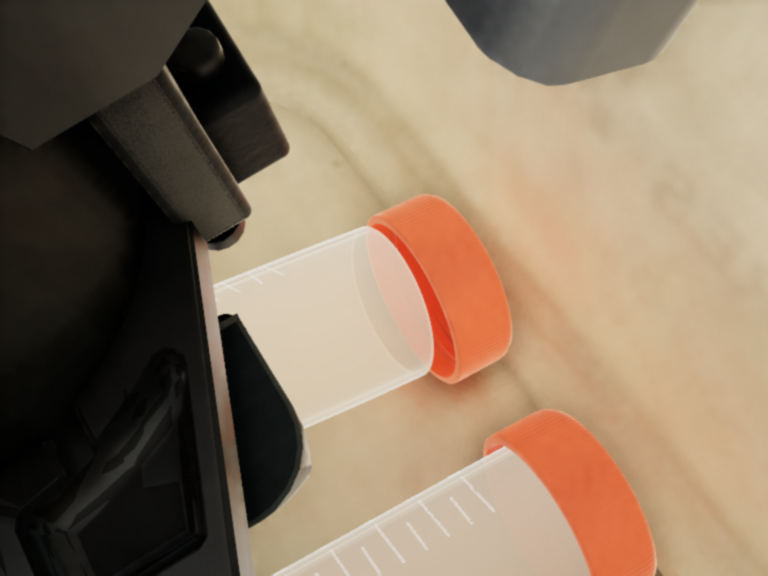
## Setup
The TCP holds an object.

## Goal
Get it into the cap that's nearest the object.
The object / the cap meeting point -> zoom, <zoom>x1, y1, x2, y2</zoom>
<zoom>210, 120, 540, 450</zoom>
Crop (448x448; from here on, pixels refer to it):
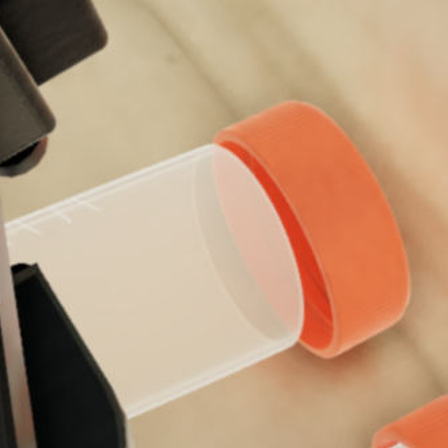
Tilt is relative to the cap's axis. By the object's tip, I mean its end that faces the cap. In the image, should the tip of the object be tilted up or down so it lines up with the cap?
up
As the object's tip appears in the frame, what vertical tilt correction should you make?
Tip tilted up
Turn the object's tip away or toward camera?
toward
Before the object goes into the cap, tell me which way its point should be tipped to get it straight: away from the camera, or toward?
Toward
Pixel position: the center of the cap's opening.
(272, 246)
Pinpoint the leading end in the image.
(244, 247)
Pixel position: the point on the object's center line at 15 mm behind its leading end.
(148, 287)
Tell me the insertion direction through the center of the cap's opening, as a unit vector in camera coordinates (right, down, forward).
[0.87, -0.42, 0.27]
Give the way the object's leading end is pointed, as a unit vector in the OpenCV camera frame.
[0.86, -0.35, 0.37]
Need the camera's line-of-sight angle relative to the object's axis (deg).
68
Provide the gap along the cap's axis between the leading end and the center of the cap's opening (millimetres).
4.1
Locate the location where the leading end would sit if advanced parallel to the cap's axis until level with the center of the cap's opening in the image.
(270, 234)
